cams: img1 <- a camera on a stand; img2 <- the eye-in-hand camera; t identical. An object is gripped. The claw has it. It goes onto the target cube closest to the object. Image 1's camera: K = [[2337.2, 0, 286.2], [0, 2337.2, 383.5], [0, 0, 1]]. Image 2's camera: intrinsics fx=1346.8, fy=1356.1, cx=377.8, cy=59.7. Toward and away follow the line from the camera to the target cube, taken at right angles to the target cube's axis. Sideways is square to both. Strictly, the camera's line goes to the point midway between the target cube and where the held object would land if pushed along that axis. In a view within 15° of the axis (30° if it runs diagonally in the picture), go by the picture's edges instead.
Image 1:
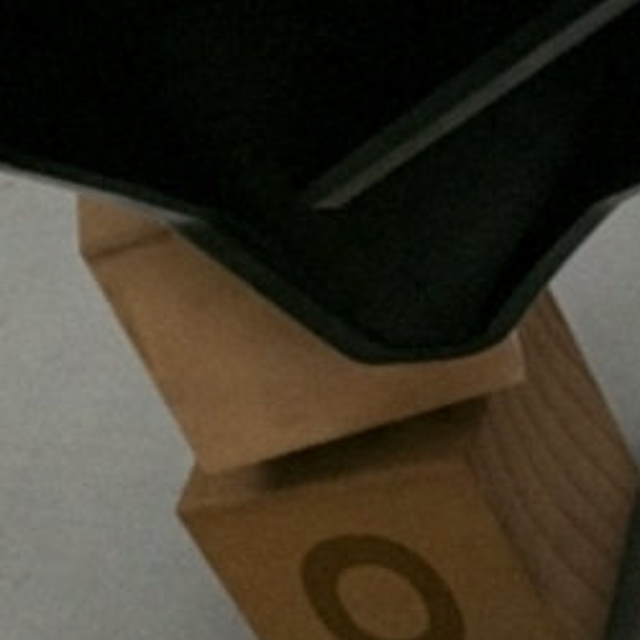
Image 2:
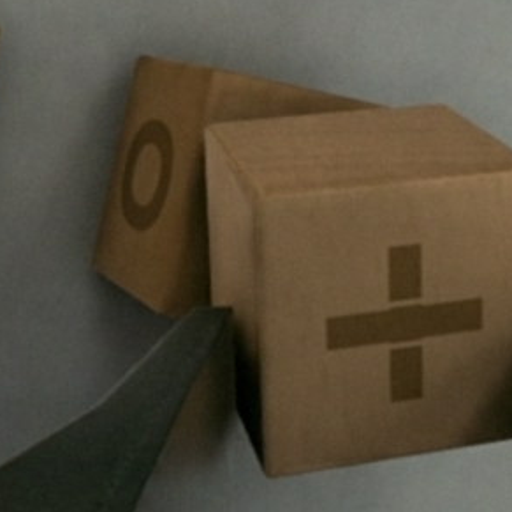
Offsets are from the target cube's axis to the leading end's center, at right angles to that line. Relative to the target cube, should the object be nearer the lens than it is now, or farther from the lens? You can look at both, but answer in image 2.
Nearer

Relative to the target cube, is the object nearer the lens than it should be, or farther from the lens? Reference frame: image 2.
Farther

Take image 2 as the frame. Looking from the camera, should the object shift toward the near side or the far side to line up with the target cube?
Near side

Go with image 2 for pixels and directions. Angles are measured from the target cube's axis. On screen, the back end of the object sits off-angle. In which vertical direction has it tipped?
Down

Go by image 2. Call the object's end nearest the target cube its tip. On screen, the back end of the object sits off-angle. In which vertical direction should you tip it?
Up

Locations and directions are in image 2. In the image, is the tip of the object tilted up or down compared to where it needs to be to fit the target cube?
up

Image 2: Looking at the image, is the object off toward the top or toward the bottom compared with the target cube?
It's off toward the bottom of the image.

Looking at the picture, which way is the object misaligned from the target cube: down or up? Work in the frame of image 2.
Down

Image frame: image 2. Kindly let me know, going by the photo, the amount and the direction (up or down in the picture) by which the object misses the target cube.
Down, 0.9 mm

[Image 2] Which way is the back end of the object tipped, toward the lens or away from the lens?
Toward the lens

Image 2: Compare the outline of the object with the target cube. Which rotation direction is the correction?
Clockwise

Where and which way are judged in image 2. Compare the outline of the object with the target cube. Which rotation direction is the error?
Counterclockwise

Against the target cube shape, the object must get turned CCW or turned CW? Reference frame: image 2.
CW
